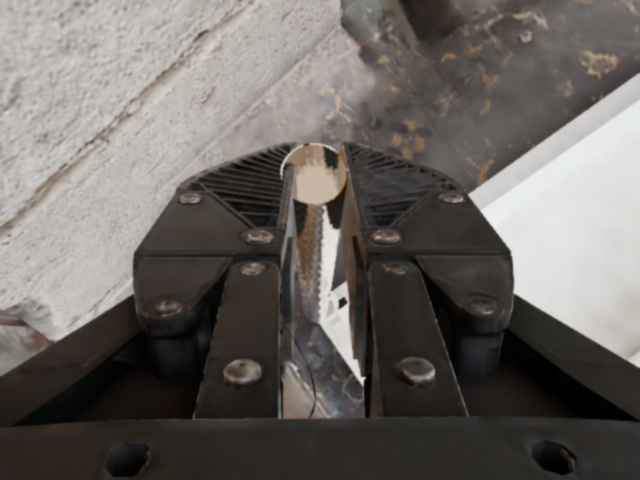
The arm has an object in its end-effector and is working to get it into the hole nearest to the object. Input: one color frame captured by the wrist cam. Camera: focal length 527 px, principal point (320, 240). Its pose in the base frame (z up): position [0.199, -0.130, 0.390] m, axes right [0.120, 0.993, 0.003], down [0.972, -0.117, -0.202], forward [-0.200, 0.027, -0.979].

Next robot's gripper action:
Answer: Swing the object's rear end 4° down in the image, pivoting on its lower end. Move the object 5.0 mm right and 3.9 mm up in the image. Then guide it straight in.
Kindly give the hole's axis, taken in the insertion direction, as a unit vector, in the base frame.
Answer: [0.00, 0.00, -1.00]
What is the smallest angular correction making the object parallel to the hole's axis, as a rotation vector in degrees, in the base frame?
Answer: [1, 4, 0]
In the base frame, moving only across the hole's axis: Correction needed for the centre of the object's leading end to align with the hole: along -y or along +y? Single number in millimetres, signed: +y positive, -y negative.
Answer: 5.4
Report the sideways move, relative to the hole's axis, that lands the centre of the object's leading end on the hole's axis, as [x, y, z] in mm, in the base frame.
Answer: [-3.3, 5.4, 0.0]
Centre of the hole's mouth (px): (323, 304)
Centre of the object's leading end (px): (315, 310)
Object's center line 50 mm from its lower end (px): (315, 298)
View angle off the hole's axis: 5°
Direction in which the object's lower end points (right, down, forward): [-0.01, 0.26, 0.96]
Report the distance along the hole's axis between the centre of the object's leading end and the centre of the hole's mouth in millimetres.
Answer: Unclear from nearly end-on: roughly 0 to 11 mm. A look from the side would help.
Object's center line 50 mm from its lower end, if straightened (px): (315, 303)
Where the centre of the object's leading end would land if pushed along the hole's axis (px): (315, 310)
